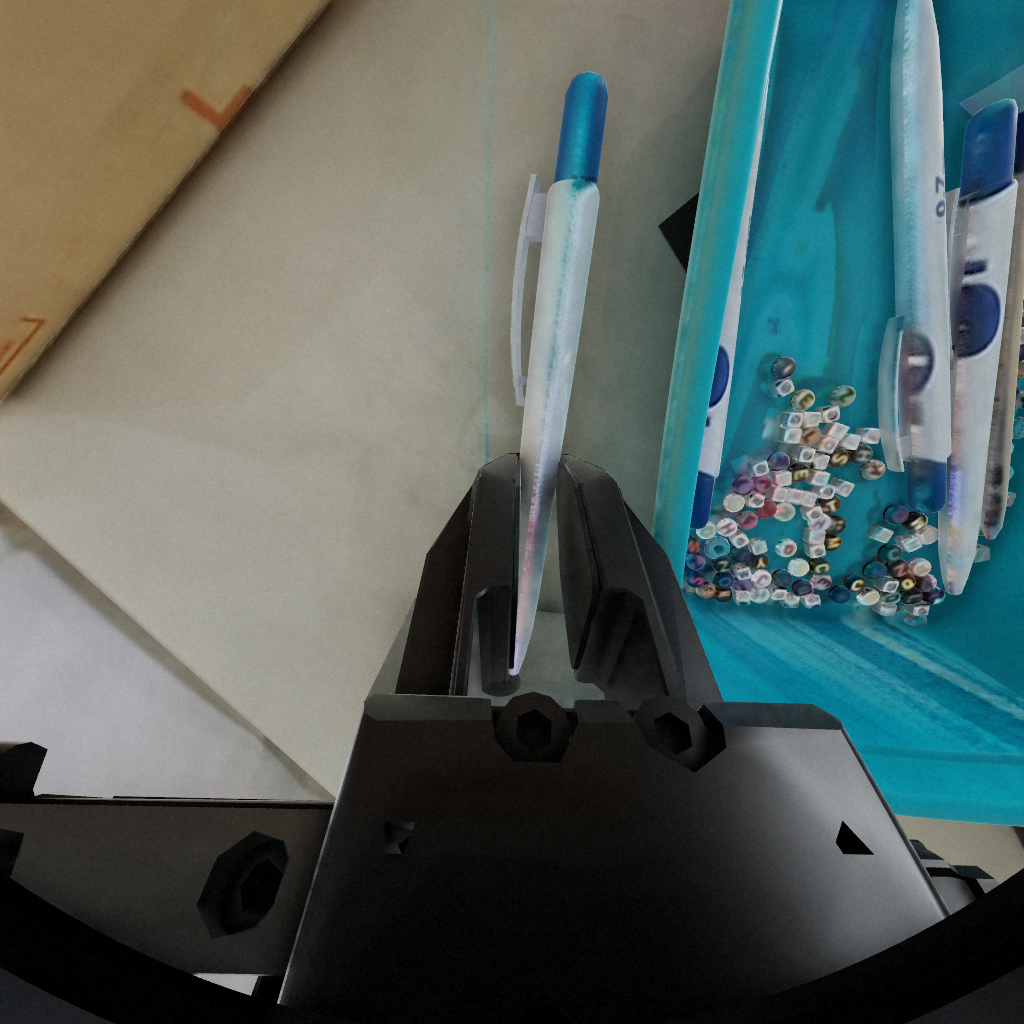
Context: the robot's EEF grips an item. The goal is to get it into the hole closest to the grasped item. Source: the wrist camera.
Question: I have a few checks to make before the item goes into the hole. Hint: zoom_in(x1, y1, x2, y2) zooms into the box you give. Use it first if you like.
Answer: zoom_in(440, 560, 620, 740)
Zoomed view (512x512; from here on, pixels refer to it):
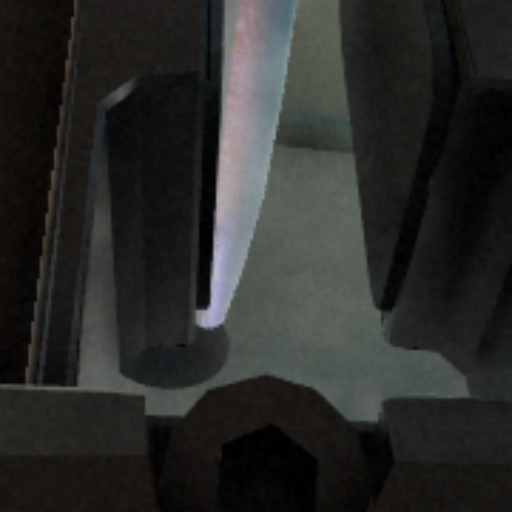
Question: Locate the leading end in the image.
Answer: [206, 320]
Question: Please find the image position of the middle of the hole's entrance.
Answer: [164, 339]
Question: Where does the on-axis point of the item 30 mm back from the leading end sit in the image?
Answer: [237, 72]
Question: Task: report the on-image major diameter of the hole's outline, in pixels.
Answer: 131 px
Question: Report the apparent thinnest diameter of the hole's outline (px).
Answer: 93 px
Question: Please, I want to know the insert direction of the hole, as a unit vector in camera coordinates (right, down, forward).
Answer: [-0.12, 0.94, 0.31]
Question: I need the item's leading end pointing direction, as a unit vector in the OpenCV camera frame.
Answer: [-0.10, 0.95, 0.30]
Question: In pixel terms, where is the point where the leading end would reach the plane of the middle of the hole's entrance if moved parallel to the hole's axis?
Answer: [199, 369]
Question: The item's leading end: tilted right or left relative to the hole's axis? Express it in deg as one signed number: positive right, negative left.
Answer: 1
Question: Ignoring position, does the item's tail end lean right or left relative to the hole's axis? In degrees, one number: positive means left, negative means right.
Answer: 1
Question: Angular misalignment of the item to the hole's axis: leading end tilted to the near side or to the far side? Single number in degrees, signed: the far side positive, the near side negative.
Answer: 0
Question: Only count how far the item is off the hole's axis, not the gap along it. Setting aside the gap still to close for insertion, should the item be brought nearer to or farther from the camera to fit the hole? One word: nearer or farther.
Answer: farther
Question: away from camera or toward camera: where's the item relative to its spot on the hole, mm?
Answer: toward camera, 4 mm
